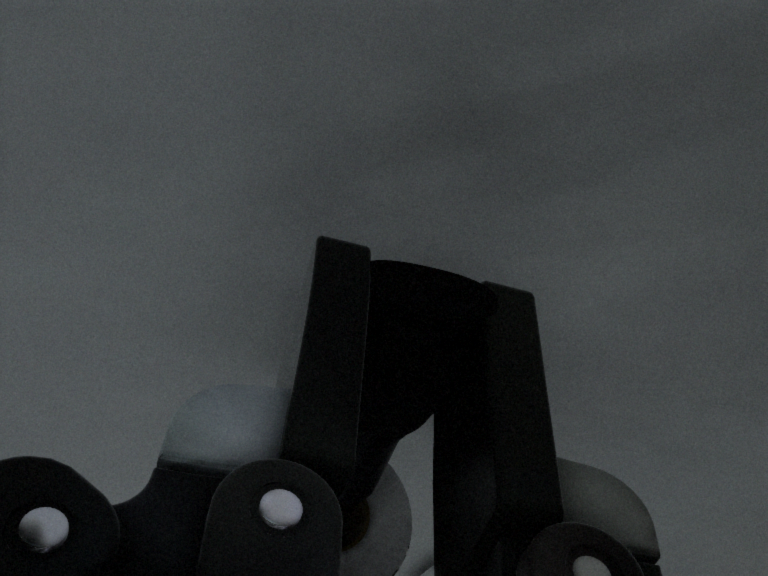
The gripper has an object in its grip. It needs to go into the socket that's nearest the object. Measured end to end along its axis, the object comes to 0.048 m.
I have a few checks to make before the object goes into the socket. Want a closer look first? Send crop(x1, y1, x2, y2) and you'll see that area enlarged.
crop(150, 256, 470, 576)
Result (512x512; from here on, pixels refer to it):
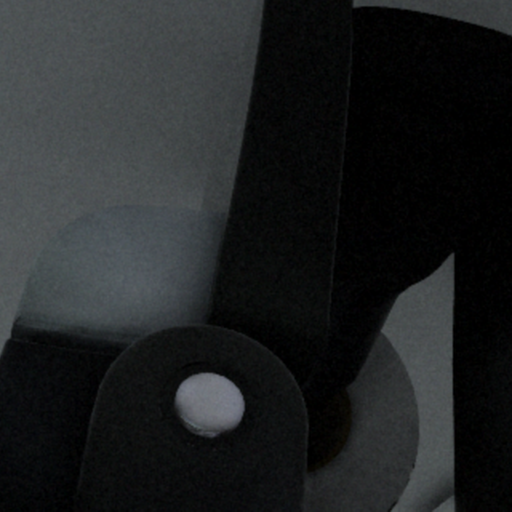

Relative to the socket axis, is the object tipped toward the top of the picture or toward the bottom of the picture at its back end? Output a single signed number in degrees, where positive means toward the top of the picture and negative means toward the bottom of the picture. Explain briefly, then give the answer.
Leading end at [311, 351]
30 mm back along its center line: [388, 180]
If it were straight, that would be at [401, 218]
The difference has a component of 37.1 px toward the top of the picture
At about 10.21 px/mm, that's 37.1 / 10.21 = 3.6 mm
Its back end leans asin(3.6 / 30) = 7° that way, so its leading end points toward the bottom of the picture
Answer: 7

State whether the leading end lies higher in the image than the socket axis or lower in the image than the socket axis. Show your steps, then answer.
Leading end at [311, 351], socket at [287, 410]
Gap along the axis ≈ 10.2 mm
Pushed straight in, it lands at [286, 387]
Its miss has a component of 23.0 px toward the top of the picture
Scale that way ≈ 8.96 px/mm
Offset = 23.0 / 8.96 = 2.6 mm
Answer: Higher

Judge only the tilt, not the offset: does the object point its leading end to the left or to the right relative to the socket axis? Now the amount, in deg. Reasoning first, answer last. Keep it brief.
Leading end at [311, 351]
30 mm back along its center line: [388, 180]
If it were straight, that would be at [401, 218]
The difference has a component of 12.1 px to the left
At about 11.16 px/mm, that's 12.1 / 11.16 = 1.1 mm
Its back end leans asin(1.1 / 30) = 2° that way, so its leading end points to the right
Answer: Right, 2°

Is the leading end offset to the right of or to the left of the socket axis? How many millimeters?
Left, 0.1 mm

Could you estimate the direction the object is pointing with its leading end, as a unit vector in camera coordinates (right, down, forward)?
[-0.26, 0.65, 0.72]

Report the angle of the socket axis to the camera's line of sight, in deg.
24°

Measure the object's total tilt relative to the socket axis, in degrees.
7°
